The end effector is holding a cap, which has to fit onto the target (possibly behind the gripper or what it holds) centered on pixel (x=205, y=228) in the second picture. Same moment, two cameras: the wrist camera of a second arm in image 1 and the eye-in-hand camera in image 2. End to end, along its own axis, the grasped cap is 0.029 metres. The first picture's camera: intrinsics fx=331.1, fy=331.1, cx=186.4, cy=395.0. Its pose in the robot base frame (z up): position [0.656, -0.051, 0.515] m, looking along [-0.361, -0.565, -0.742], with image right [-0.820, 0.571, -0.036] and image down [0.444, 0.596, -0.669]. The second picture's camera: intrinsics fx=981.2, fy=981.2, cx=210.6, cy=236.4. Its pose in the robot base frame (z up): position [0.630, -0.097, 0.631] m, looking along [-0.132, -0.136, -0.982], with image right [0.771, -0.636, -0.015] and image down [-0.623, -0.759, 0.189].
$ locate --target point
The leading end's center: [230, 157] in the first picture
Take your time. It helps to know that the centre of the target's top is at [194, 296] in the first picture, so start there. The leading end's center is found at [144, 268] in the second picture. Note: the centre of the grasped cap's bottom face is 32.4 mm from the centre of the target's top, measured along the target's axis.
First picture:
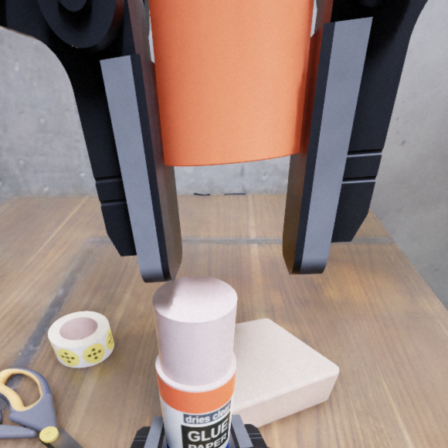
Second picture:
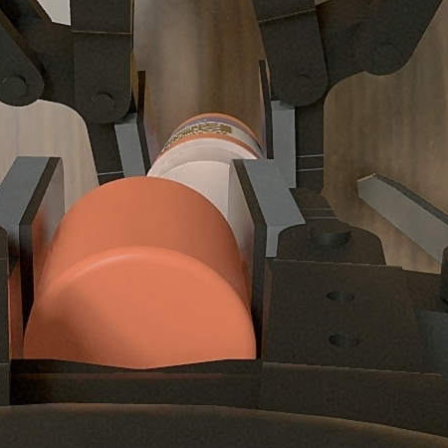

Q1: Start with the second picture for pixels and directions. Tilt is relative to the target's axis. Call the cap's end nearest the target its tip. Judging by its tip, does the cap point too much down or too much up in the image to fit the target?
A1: up

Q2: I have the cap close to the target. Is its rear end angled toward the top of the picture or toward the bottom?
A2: Bottom

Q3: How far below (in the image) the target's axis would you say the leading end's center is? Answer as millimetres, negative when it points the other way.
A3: -0.3

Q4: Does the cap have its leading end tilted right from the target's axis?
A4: No

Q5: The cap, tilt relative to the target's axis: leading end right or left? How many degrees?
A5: 3.6 degrees left
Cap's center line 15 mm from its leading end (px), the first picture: [230, 53]
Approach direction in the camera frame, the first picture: [0.04, 0.67, 0.74]
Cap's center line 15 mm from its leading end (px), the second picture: [142, 311]
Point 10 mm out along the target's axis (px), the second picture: [204, 240]
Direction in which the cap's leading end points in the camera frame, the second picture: [-0.05, -0.33, 0.94]
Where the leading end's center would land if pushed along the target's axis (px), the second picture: [159, 227]
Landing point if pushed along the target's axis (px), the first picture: [223, 297]

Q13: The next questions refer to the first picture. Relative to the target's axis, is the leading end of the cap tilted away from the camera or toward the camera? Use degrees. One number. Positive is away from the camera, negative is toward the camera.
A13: -8.7

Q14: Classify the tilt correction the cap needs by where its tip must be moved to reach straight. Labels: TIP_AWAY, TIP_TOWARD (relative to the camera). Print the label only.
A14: TIP_AWAY
